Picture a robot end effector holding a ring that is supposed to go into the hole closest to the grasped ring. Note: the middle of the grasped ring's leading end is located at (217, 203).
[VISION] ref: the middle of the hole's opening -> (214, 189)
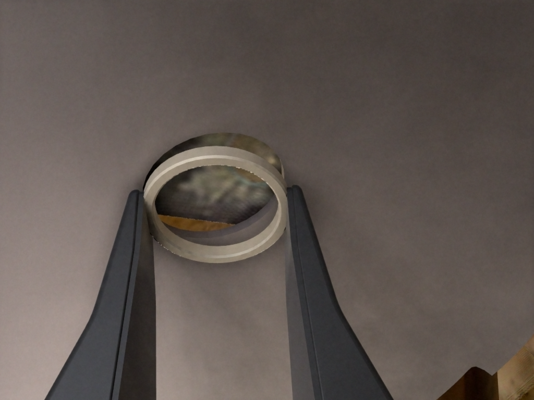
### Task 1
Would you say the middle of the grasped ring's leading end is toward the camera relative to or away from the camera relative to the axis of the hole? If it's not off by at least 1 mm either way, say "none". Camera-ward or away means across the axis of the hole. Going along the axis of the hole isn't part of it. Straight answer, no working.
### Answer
none

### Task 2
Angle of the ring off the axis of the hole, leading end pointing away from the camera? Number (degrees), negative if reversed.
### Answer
4

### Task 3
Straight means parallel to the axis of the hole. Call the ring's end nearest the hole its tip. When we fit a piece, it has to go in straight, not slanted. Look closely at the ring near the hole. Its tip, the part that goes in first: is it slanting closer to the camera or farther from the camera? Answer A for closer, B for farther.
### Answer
B

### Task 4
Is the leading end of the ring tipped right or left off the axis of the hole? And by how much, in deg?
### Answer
Right, 10°

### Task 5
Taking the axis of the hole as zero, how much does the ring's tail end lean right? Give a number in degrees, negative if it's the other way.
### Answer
-10

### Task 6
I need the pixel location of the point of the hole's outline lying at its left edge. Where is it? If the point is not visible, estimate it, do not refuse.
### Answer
(144, 207)

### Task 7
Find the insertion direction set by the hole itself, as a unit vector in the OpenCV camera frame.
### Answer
[-0.24, -0.69, 0.68]

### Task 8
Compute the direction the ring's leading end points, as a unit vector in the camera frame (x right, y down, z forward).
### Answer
[-0.05, -0.68, 0.74]

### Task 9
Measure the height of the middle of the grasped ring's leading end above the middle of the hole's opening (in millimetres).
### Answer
4.4 mm

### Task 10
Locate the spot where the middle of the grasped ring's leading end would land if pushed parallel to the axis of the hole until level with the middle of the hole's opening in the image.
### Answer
(213, 188)

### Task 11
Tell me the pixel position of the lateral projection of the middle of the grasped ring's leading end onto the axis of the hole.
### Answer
(218, 203)
